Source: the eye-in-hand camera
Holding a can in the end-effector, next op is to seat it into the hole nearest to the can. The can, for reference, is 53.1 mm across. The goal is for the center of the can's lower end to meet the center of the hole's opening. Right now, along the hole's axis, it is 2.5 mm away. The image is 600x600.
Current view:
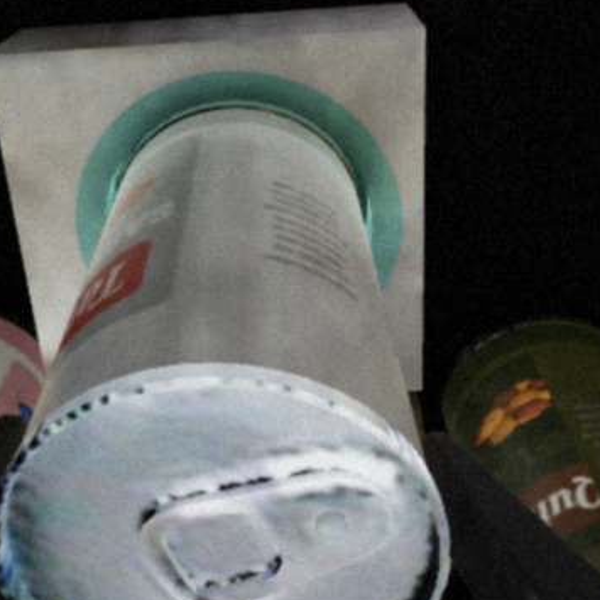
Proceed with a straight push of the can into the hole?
Not yet. Shift the can 4 mm away from the camera. Then slide it straight in.
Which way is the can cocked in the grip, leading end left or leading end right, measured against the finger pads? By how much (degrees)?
0°
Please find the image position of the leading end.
(237, 217)
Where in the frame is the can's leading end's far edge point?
(225, 319)
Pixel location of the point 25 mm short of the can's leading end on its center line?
(234, 278)
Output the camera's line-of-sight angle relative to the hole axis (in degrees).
26
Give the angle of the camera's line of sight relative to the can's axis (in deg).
27
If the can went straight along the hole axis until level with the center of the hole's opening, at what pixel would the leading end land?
(238, 212)
